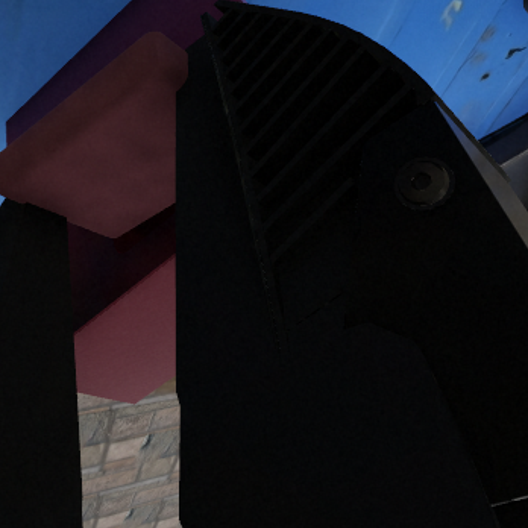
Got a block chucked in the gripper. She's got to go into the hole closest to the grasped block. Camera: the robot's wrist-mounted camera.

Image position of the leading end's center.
(185, 179)

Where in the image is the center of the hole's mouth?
(187, 171)

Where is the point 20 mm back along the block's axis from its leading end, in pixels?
(127, 148)

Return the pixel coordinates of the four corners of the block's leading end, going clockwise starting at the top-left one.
(113, 205), (263, 109), (276, 146), (115, 242)

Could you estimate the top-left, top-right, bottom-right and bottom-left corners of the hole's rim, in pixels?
(106, 210), (256, 83), (284, 123), (117, 259)

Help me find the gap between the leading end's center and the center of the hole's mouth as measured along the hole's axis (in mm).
6.3

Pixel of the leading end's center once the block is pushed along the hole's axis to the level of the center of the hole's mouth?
(200, 189)

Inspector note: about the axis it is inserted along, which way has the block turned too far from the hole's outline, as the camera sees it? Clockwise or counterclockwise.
clockwise

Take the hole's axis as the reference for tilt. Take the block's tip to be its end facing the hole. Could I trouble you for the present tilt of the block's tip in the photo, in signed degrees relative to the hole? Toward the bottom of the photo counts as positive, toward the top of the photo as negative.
-3.3°

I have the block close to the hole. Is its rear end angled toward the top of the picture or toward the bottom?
Bottom

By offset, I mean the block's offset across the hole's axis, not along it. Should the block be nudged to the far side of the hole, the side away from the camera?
Yes

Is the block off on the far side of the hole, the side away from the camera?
No
